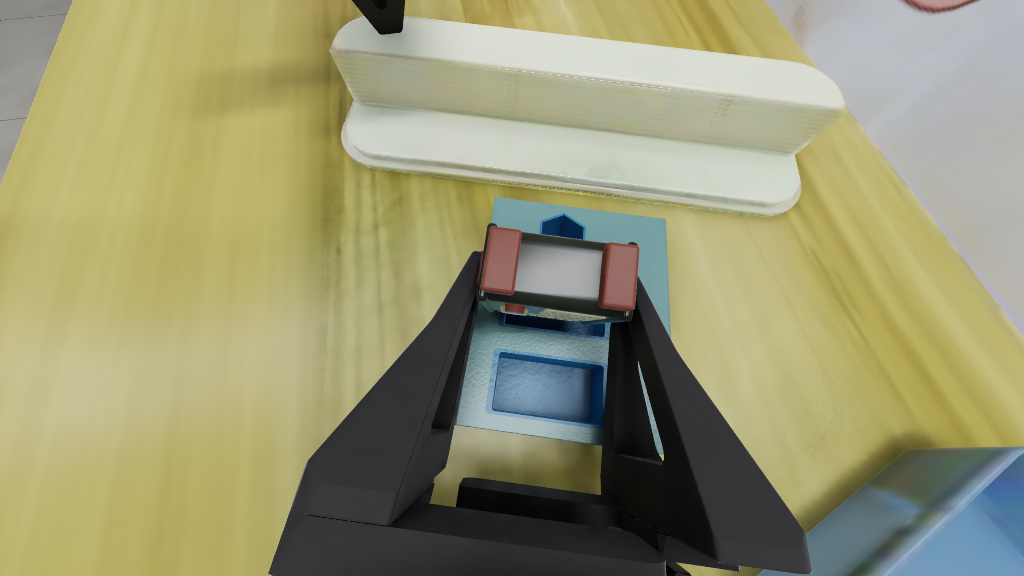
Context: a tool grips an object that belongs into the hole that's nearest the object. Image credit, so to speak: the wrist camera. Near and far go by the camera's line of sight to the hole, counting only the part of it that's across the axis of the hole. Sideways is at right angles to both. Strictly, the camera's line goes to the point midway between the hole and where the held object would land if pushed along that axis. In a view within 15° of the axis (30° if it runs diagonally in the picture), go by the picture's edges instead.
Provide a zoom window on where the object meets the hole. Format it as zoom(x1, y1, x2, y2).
zoom(390, 160, 650, 420)
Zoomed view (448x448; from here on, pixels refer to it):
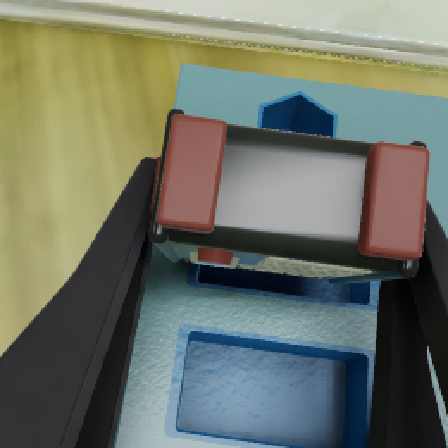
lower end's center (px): x=258, y=229
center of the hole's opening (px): x=286, y=249
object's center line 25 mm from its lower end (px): x=268, y=217
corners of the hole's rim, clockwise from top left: x=208, y=197, x=372, y=219, x=369, y=305, x=195, y=281
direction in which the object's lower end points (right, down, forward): [-0.01, 0.14, 0.99]
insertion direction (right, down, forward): [-0.03, 0.34, 0.94]
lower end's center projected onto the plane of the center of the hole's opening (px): x=257, y=232
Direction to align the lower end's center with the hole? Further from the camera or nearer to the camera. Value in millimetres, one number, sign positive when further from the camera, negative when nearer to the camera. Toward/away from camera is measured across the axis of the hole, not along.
-1.2
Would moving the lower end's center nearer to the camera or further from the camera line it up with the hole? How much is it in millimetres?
1.2 mm nearer
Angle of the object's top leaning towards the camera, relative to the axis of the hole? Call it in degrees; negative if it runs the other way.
11
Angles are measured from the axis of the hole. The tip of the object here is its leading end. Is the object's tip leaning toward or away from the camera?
It's leaning away from the camera.
